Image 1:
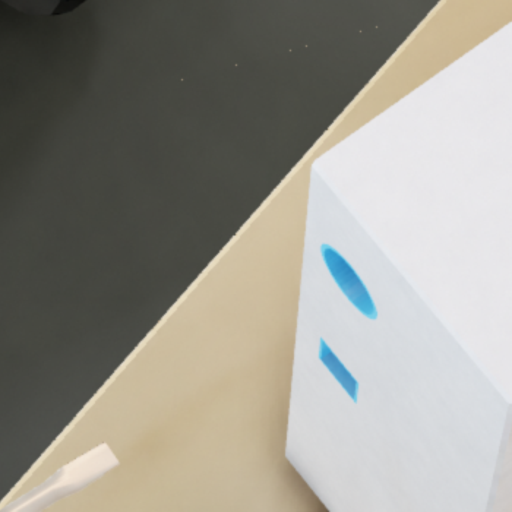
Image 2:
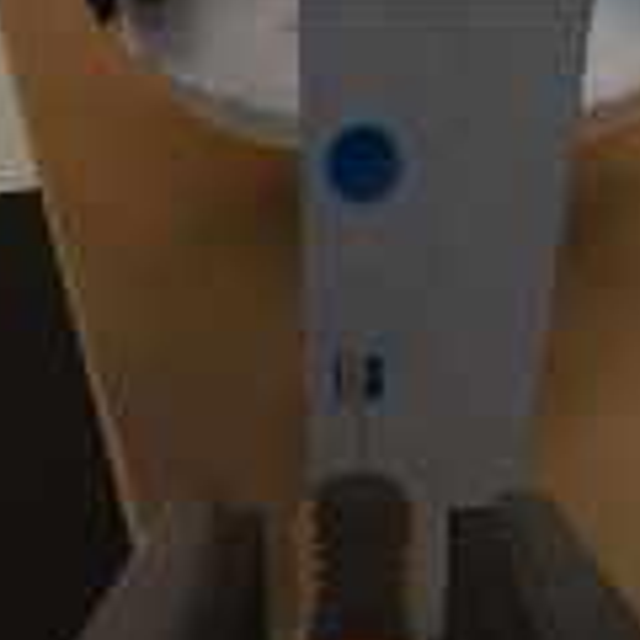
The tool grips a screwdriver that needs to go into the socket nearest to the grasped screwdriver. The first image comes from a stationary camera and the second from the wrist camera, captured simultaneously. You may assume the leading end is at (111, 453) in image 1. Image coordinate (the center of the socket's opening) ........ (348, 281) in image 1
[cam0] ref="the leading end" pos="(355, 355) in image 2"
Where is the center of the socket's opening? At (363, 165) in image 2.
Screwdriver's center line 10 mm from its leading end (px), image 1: (44, 496)
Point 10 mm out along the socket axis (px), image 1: (282, 328)
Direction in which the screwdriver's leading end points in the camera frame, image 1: [0.80, -0.48, 0.35]
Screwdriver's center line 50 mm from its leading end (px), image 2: (359, 567)
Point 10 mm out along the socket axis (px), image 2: (366, 199)
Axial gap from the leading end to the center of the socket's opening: 34.1 mm
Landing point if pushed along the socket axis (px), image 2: (348, 226)
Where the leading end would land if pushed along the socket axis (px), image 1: (335, 293)

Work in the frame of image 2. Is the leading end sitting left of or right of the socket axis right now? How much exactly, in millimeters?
Left, 2.7 mm

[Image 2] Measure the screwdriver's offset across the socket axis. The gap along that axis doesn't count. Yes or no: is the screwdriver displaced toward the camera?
No

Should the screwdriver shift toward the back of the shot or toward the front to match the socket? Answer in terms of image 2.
Toward the front

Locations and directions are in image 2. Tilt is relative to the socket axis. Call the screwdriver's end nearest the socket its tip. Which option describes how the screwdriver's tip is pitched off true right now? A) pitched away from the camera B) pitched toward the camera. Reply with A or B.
A

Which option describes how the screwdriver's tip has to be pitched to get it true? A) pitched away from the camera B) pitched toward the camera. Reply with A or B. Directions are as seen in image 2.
B

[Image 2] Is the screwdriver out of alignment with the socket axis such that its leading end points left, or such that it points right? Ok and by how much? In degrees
Right, 1°
